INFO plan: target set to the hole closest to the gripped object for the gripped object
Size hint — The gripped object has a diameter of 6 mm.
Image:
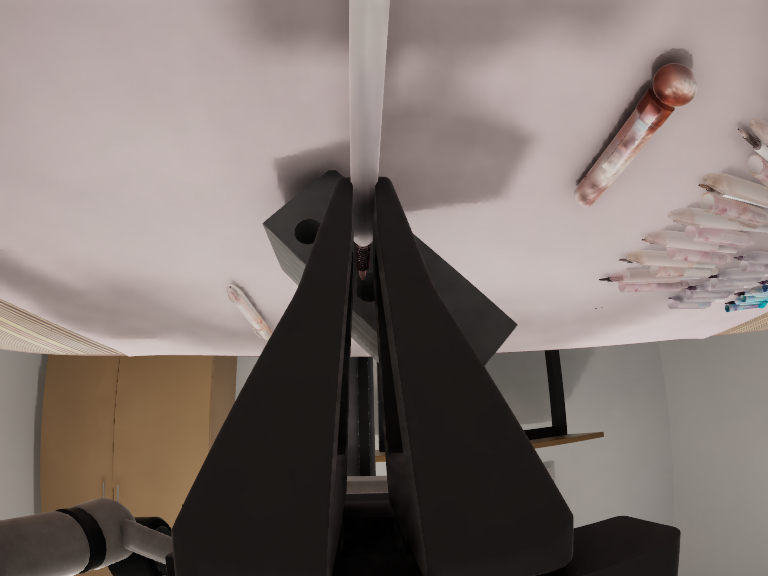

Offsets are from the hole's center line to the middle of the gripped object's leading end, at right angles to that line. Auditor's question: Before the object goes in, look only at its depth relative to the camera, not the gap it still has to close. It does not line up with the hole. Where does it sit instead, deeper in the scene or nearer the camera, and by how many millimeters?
Nearer the camera, 2.2 mm

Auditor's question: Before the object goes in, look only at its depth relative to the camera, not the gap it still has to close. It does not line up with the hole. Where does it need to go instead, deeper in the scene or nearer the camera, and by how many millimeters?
Deeper in the scene, 2.2 mm

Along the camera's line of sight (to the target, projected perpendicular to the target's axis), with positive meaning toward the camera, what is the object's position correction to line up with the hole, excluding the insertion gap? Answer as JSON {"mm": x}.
{"mm": -2.2}

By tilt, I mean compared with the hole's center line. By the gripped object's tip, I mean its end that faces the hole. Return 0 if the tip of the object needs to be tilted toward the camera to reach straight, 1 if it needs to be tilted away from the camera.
1

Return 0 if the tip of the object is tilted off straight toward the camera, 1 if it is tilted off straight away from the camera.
0

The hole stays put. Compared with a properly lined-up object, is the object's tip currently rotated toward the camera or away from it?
The tip is rotated 7° toward the camera.

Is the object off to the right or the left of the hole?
It's off to the left.

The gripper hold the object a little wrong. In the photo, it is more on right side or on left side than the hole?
Left side

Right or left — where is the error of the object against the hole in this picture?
Left
